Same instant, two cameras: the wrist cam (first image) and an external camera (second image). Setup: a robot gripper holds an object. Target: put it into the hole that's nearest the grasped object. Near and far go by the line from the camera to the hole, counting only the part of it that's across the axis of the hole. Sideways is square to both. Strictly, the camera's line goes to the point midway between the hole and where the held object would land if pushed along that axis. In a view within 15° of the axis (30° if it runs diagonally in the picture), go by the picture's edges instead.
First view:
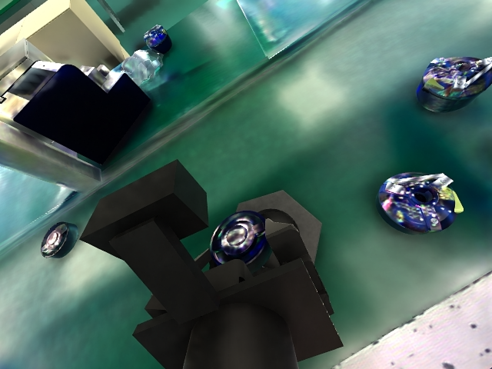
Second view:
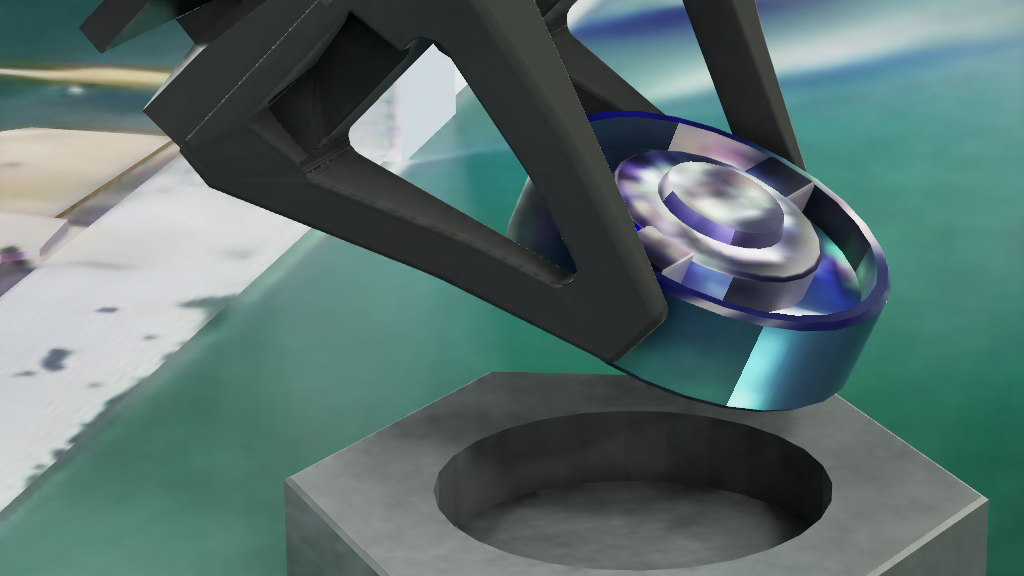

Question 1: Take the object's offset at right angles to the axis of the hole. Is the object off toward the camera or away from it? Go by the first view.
away
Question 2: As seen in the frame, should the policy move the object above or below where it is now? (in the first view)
Above
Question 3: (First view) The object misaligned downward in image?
Yes
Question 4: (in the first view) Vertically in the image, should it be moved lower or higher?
Higher
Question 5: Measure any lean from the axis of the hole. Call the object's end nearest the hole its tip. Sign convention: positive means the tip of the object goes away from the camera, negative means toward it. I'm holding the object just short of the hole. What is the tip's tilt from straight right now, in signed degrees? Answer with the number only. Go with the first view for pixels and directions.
-18.4
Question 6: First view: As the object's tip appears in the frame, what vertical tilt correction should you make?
Tip tilted up
